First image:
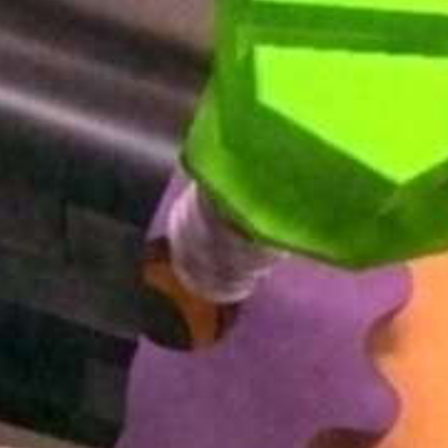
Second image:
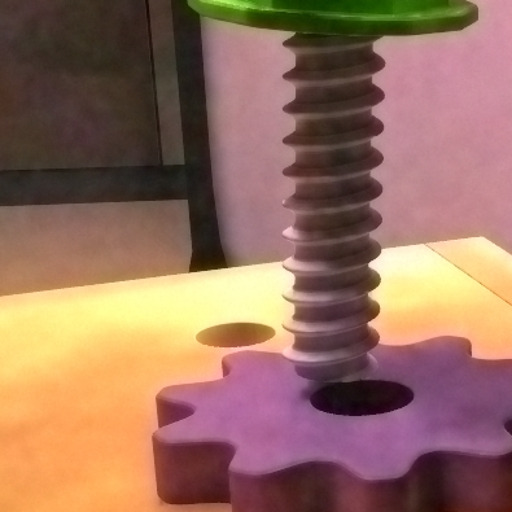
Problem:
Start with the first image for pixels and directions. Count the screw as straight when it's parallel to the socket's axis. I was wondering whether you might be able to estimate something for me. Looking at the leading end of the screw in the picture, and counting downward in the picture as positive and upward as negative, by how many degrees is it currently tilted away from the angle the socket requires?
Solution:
-4°
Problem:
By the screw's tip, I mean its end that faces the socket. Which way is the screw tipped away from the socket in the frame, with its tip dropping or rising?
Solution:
rising
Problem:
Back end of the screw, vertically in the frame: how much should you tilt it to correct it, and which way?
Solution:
4°, up
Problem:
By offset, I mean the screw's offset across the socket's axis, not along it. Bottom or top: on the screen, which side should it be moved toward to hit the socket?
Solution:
bottom
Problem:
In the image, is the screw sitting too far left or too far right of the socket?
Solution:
Right
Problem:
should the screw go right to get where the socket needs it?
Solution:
no
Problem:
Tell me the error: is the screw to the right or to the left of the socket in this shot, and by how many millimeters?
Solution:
To the right, 3.5 millimeters
